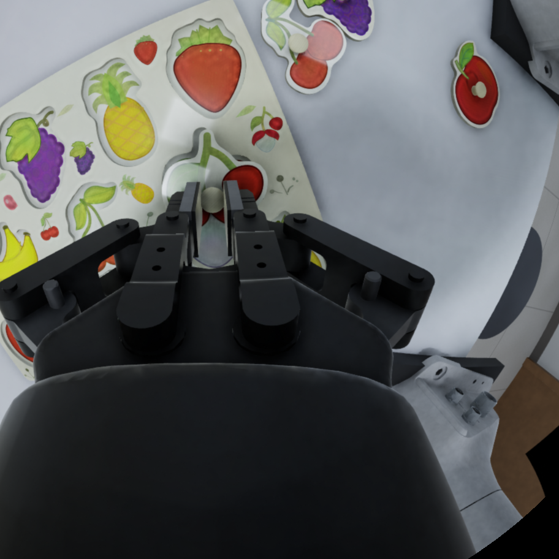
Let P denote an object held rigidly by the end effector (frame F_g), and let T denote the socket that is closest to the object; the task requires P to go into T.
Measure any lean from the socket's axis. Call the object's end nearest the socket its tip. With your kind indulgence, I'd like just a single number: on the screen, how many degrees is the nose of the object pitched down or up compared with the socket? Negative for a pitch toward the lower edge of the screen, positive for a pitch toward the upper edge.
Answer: -4.9°

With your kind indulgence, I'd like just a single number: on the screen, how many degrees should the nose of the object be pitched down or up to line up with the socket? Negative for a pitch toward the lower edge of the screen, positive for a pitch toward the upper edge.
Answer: +4.9°

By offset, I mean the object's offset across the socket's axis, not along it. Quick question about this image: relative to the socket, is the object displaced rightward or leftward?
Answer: It's displaced rightward.
